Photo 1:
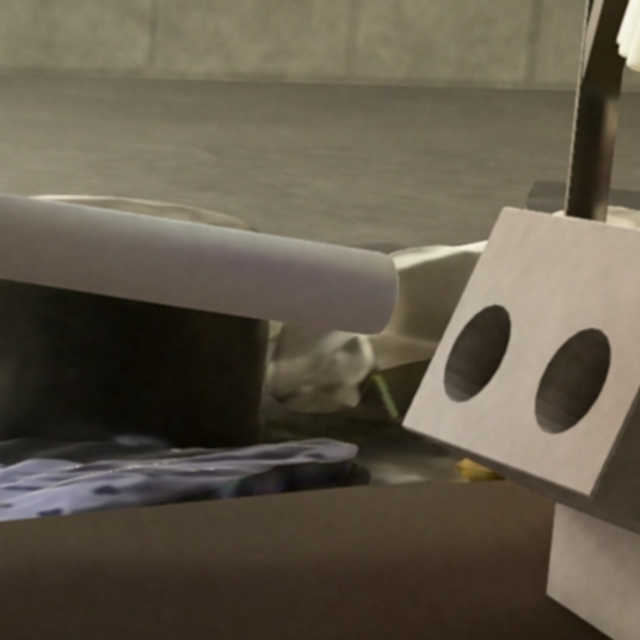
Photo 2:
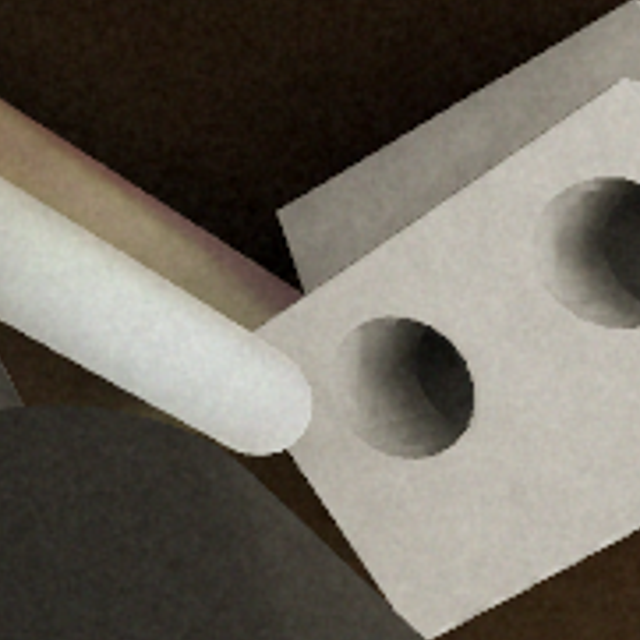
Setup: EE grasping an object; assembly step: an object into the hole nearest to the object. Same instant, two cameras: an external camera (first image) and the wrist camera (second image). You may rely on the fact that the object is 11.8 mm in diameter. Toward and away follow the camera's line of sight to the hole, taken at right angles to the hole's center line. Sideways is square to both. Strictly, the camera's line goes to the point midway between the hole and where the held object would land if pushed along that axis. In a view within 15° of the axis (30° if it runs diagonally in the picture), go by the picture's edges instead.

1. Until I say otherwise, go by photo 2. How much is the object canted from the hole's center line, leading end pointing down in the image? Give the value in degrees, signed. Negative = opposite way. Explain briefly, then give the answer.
Leading end at [266, 406]
30 mm back along its center line: [132, 326]
If it were straight, that would be at [137, 432]
The difference has a component of 104.6 px up in the image
At about 10.6 px/mm, that's 104.6 / 10.6 = 9.9 mm
Its rear end leans asin(9.9 / 30) = 19° that way, so its leading end points down in the image
Answer: 19

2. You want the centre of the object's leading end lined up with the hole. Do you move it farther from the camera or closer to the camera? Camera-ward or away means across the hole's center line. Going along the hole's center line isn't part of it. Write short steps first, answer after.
Photo 2: leading end at [266, 406], hole at [400, 386]
Photo 1: leading end at [388, 296], hole at [572, 380]
Let g be the gap along the axis, d the offset away from photo 2's camera, and s the offset downward in photo 2
s ≈ -1.0 mm
In photo 2 it looks 13.9 mm out along the axis: 0.35 g + 0.94 d + 0.01 s = 13.9
In photo 1 it looks 28.2 mm out along the axis: 0.86 g - 0.5 d - 0.11 s = 28.2
Solving: g = 33.9 mm, d = 2.2 mm
Answer: closer

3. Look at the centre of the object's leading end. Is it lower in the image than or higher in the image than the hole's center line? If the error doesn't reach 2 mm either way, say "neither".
neither
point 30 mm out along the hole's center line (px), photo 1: [411, 296]
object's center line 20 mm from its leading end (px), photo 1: [251, 274]
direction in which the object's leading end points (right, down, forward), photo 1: [0.94, 0.13, 0.30]
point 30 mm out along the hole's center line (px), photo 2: [302, 408]
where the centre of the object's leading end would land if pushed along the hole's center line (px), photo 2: [380, 382]
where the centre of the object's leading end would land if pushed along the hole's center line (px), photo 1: [573, 392]

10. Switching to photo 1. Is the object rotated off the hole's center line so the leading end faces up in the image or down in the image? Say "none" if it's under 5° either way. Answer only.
up

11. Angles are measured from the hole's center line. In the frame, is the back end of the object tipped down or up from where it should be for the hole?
down

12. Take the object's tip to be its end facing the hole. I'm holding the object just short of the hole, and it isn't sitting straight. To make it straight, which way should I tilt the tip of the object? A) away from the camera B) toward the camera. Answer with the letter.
A

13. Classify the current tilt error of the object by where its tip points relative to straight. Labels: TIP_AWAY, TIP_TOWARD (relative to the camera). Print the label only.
TIP_TOWARD
